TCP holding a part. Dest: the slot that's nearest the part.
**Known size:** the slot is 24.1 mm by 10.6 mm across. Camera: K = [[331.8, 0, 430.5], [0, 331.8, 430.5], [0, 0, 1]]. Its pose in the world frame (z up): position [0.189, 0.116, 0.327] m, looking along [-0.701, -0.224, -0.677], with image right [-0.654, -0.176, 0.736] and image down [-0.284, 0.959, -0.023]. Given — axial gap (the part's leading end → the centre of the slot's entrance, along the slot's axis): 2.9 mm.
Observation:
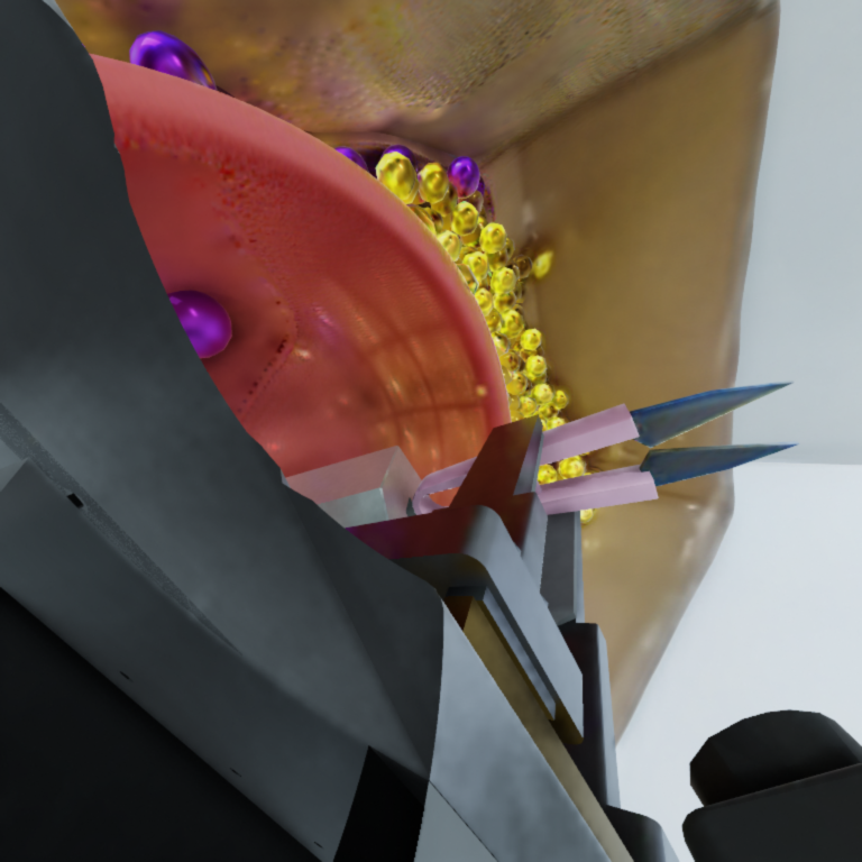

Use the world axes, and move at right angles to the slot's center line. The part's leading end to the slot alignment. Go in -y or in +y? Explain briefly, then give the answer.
Move down in the image ≈ 8.5 mm, along [-0.25, 0.92, 0.31]
Move away from the camera ≈ 2.1 mm, along [-0.87, -0.08, -0.48]
y: 8.5 × 0.92 + 2.1 × -0.08 = 7.7 mm
Answer: +y
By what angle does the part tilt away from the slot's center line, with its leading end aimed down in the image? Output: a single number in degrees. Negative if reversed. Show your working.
Leading end at [418, 505]
50 mm back along its center line: [548, 473]
If it were straight, that would be at [549, 472]
The difference has a component of 2.2 px down in the image
At about 3.0 px/mm, that's 2.2 / 3.0 = 0.7 mm
Its back end leans asin(0.7 / 50) = 1° that way, so its leading end points up in the image
Answer: -1
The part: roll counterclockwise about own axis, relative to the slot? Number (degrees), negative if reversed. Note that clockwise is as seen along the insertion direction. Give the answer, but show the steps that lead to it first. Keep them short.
Across its leading end, its midline runs from [412, 495] to [424, 515]
Matched to the slot, that would run from [413, 495] to [424, 515]
So it's rolled about 1° counterclockwise
Answer: 1
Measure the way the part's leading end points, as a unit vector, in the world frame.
[0.16, 0.34, -0.93]
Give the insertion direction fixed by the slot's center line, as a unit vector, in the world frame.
[0.42, 0.39, -0.82]
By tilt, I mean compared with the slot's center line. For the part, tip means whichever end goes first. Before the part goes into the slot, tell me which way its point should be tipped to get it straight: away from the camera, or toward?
Toward
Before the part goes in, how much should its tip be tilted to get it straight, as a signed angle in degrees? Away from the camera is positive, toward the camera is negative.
-17°
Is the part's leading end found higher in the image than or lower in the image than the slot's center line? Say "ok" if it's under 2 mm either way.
higher
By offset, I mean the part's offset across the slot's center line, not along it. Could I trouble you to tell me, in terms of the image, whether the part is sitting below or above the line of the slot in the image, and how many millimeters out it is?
Above, 8.5 mm
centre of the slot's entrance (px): [418, 529]
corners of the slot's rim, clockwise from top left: [409, 496], [429, 544], [427, 563], [405, 511]
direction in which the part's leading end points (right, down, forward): [-0.84, 0.30, 0.44]
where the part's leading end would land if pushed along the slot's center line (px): [411, 507]
